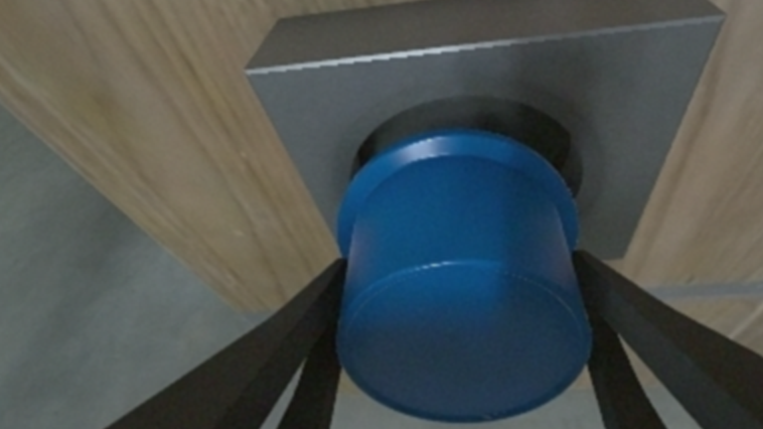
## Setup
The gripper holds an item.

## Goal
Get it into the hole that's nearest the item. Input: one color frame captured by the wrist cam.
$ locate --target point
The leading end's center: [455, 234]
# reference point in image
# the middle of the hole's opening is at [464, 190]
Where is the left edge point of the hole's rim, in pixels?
[353, 196]

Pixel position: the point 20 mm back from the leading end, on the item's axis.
[458, 276]

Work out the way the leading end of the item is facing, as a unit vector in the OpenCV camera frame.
[0.02, -0.48, 0.88]

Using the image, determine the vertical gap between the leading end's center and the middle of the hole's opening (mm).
13.7

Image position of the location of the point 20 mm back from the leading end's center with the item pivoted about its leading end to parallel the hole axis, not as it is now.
[458, 287]

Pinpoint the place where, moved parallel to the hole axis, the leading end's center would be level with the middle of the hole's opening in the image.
[454, 203]

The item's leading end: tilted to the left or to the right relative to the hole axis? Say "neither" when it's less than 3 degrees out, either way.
neither

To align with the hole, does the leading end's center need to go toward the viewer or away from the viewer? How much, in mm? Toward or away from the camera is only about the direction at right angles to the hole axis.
7.2 mm toward

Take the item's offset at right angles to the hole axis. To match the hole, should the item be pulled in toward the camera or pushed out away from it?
Pulled in

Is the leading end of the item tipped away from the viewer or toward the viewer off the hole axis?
Away

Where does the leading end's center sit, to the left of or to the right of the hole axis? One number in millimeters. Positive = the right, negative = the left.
-4.2

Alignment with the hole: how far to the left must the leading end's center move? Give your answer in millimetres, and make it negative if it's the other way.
-4.2

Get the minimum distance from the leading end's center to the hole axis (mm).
8.4
